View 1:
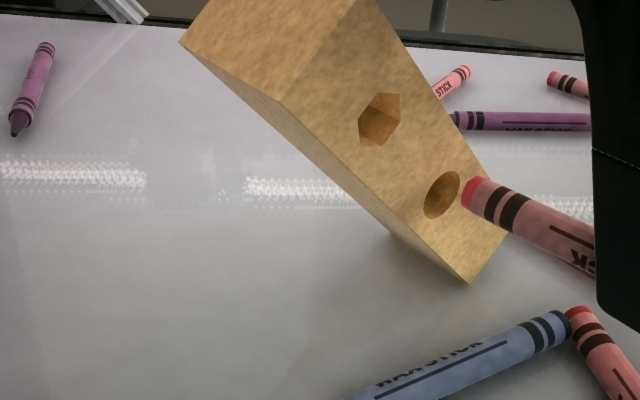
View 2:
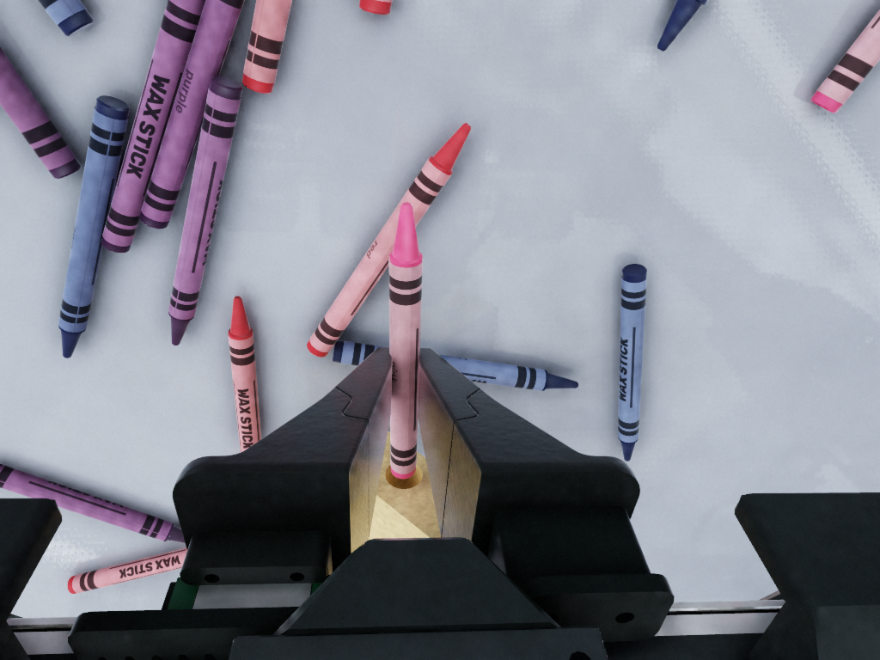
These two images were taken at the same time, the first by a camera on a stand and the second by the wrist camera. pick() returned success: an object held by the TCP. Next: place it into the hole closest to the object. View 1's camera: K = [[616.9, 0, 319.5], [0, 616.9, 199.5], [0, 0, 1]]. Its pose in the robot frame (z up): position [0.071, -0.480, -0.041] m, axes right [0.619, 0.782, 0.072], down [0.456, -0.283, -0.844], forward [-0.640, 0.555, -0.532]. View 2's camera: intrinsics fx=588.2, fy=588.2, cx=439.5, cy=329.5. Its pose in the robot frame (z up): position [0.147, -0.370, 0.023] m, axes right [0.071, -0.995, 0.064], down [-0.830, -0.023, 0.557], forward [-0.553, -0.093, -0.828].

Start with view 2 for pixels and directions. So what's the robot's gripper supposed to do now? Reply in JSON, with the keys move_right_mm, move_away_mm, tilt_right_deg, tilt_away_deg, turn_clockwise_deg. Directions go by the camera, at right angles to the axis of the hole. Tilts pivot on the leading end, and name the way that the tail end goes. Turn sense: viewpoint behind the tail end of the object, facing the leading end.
{"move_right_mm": 0.2, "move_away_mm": 4.6, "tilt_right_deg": 0, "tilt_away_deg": 3, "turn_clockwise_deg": 0}
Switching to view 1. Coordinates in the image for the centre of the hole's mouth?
(442, 195)
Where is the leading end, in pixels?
(470, 191)
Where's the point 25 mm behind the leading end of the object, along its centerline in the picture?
(573, 240)
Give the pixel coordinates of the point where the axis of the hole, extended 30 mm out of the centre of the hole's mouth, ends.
(554, 260)
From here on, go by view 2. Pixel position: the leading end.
(403, 470)
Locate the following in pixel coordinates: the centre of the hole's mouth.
(404, 474)
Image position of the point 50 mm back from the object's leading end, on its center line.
(404, 350)
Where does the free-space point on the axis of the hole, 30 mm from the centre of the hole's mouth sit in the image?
(405, 406)
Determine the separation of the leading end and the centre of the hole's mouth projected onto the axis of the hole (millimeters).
7.1 mm
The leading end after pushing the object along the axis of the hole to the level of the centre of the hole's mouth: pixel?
(403, 485)
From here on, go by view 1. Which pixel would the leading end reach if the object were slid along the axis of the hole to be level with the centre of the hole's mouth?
(446, 177)
